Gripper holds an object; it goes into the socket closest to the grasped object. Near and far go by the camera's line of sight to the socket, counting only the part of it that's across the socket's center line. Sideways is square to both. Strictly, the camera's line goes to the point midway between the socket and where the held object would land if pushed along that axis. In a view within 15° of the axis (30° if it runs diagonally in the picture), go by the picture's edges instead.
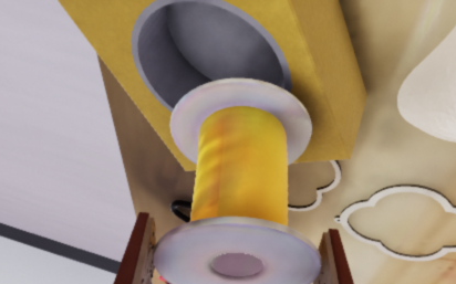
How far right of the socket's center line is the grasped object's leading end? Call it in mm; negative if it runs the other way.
22.6
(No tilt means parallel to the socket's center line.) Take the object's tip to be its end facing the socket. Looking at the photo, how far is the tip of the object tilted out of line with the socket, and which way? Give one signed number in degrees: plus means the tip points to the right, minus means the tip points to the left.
-15°
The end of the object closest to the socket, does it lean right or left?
It leans left.
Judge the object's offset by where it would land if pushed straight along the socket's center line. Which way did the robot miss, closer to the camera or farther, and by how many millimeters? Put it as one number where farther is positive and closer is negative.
+5.6 mm
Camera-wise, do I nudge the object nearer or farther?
nearer
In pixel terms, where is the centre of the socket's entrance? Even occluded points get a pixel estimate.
[210, 74]
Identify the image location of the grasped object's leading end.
[241, 130]
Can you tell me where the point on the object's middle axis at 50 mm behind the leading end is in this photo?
[235, 230]
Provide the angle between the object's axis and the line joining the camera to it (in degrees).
48°
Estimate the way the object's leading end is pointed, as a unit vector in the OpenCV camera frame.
[0.03, -0.85, 0.52]
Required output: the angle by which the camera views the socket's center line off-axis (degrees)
45°
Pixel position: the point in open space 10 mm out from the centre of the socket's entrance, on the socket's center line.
[201, 89]
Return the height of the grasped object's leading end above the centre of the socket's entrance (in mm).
15.0 mm
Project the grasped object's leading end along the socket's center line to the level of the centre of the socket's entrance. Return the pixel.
[251, 107]
